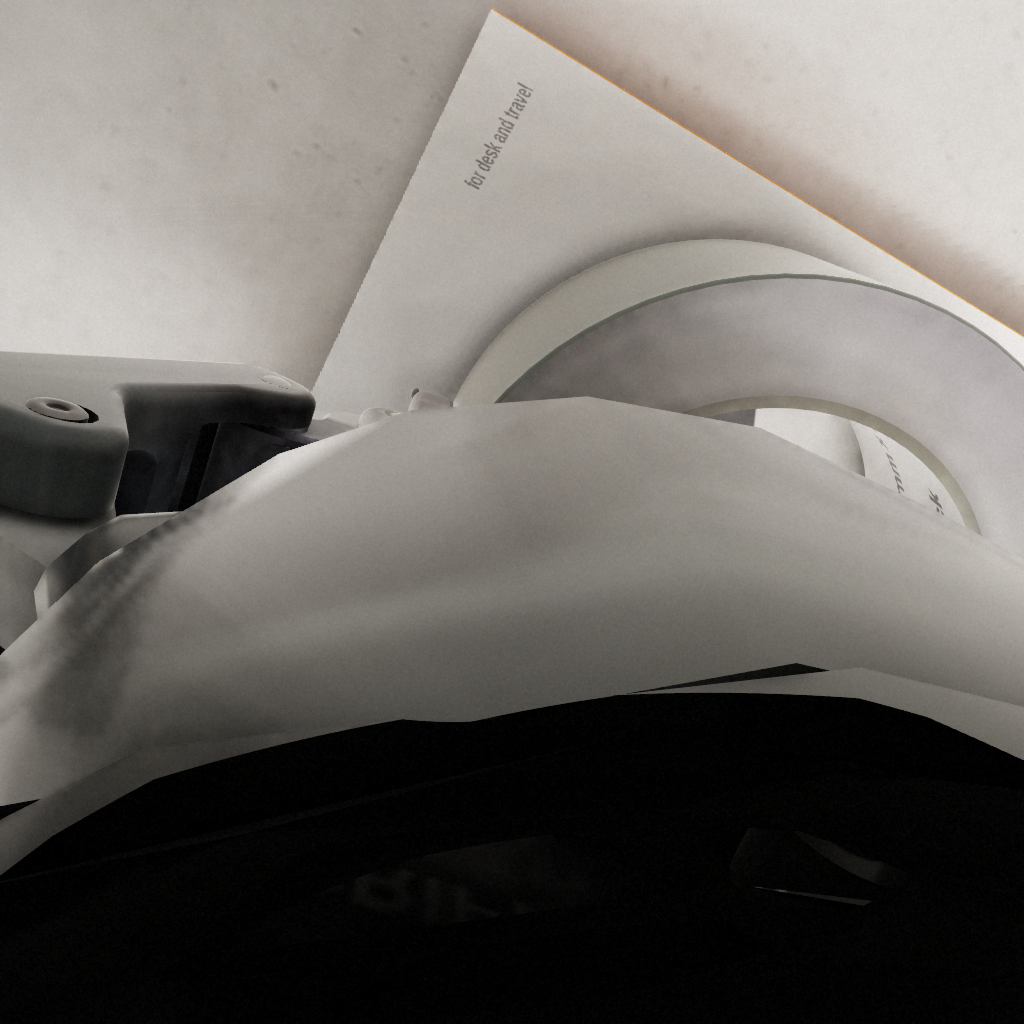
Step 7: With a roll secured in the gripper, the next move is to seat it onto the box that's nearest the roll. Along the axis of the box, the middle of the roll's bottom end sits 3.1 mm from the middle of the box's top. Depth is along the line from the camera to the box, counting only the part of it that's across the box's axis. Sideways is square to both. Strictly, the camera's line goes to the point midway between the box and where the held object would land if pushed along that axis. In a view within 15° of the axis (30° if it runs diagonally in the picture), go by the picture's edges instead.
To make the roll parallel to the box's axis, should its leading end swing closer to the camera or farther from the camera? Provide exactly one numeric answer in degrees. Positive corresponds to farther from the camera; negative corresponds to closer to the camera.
-1.0

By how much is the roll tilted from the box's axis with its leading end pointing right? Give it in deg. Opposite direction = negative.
0.5

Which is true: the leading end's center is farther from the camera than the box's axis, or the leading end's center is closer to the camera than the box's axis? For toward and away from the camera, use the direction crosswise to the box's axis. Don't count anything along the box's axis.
closer

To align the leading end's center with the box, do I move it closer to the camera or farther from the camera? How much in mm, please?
farther, 7.5 mm

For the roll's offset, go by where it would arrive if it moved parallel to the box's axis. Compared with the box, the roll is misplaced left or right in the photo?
Left

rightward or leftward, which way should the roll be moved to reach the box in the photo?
rightward
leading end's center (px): [692, 512]
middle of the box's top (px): [736, 514]
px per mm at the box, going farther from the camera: 3.9
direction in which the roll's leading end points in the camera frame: [-0.01, -0.38, 0.92]
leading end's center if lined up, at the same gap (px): [740, 519]
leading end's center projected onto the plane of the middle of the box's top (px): [690, 506]
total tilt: 1.1°
